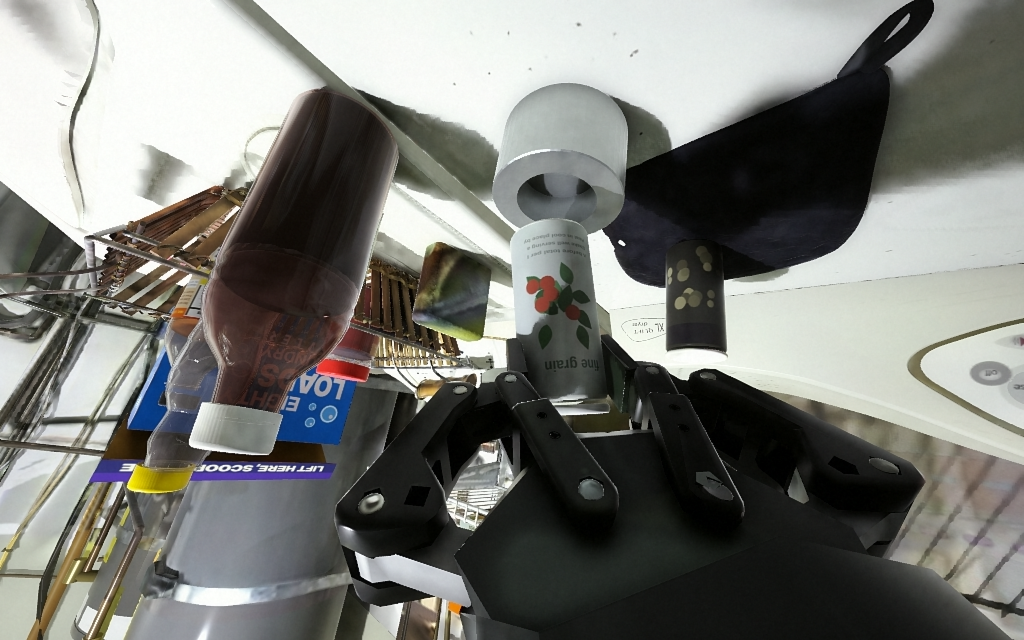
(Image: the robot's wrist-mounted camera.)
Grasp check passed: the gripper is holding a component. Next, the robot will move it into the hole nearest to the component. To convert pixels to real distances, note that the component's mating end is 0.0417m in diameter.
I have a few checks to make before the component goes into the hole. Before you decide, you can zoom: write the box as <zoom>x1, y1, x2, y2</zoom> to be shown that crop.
<zoom>320, 20, 750, 450</zoom>
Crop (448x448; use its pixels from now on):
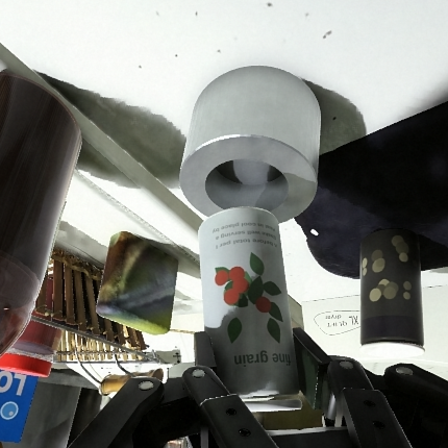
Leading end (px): (237, 226)
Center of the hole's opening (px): (245, 190)
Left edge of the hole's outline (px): (204, 185)
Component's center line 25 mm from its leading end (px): (241, 271)
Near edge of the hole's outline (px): (250, 159)
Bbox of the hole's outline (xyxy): [204, 159, 288, 215]
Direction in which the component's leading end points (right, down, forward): [-0.04, -0.97, 0.25]
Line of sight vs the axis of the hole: 51°
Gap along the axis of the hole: 25.1 mm
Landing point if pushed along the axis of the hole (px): (243, 186)
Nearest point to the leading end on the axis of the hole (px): (240, 229)
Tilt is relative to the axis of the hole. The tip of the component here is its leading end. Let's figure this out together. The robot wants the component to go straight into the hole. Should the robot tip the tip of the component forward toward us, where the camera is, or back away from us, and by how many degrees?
Back away from us, 5 degrees.
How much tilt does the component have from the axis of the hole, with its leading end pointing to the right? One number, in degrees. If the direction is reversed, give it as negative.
-11
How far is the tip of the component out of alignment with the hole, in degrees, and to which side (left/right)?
11 degrees, left
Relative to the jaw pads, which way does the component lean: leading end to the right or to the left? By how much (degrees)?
1° right
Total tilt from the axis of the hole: 12°
